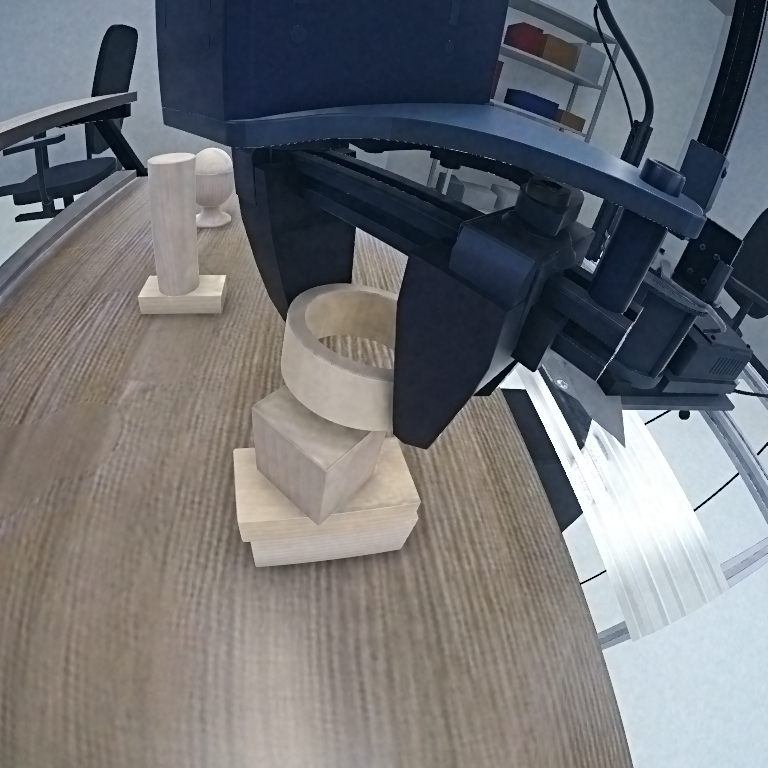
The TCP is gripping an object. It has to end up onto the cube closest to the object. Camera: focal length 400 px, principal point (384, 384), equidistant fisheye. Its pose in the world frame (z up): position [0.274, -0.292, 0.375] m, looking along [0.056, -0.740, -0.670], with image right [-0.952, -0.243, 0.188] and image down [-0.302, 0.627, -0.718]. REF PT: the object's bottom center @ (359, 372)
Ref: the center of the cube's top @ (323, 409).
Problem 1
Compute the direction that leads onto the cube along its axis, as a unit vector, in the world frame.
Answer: [0.00, 0.00, -1.00]
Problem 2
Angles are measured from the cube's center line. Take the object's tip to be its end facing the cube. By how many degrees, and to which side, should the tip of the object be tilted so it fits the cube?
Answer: 4° to the right
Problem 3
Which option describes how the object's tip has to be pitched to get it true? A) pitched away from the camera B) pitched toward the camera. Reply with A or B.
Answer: A
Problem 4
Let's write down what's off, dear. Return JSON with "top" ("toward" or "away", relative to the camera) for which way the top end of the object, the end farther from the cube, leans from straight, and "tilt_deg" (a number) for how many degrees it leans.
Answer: {"top": "away", "tilt_deg": 4}
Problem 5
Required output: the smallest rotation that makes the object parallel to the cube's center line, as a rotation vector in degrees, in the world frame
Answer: [-5, 3, 0]
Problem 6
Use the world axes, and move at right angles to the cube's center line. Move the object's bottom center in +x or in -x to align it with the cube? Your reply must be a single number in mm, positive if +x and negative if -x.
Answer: 7.0
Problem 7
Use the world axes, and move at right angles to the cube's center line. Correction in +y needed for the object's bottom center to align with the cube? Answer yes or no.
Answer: Yes
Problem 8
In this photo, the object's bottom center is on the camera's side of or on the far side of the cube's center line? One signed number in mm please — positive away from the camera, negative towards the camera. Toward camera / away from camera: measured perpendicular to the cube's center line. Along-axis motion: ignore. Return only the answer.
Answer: 3.8
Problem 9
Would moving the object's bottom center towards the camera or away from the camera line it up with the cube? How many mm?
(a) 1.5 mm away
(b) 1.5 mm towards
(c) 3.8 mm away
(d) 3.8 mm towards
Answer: d
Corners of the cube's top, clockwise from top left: (248, 404), (321, 360), (396, 413), (325, 472)
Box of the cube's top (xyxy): [248, 360, 396, 472]
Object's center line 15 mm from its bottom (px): (373, 324)
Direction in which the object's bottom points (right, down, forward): [-0.26, 0.75, 0.61]
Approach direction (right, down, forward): [-0.19, 0.72, 0.67]
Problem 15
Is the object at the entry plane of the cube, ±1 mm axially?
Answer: No
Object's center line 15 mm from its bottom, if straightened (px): (368, 325)
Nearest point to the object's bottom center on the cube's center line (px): (327, 376)
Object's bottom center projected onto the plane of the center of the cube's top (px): (352, 403)
